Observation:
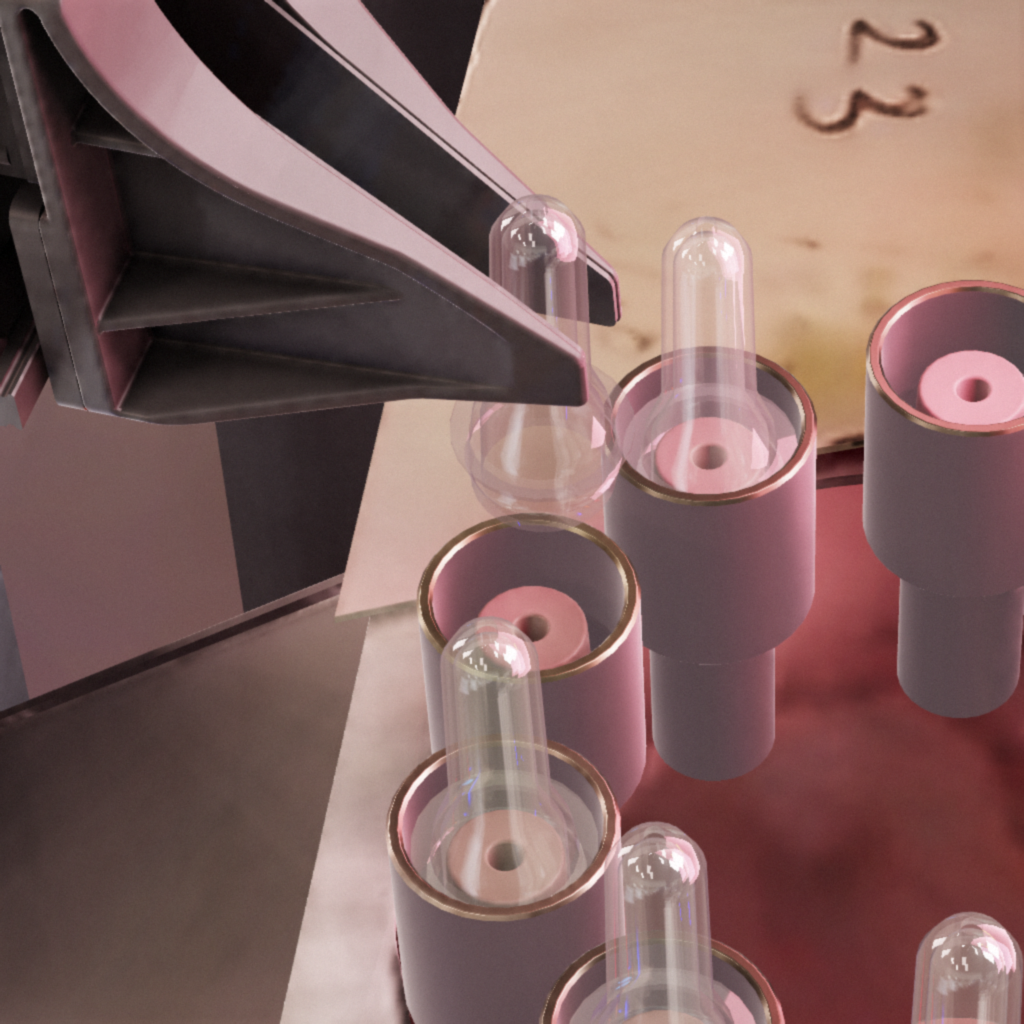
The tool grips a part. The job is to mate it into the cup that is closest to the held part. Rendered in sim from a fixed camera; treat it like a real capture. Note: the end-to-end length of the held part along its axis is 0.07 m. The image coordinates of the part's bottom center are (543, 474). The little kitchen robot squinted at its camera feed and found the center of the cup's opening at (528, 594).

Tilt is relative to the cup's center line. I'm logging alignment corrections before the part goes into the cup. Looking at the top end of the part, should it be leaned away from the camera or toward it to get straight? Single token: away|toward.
away
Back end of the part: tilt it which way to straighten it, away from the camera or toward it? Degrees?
Away from the camera, 4°
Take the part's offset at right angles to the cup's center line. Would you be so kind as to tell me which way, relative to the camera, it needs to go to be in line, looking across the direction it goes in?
Toward the camera
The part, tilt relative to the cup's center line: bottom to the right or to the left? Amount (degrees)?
left, 1 deg
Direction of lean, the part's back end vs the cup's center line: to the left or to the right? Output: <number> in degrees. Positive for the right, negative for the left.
1
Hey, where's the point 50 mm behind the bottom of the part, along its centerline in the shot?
(538, 284)
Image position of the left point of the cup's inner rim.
(430, 600)
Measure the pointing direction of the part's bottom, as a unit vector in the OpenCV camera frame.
[0.02, 0.61, 0.79]
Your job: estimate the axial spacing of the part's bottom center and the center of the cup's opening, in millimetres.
19 mm
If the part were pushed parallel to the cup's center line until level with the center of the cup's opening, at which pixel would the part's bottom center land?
(548, 545)
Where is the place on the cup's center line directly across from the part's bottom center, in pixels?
(523, 523)
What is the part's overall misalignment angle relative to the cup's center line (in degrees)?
4 deg
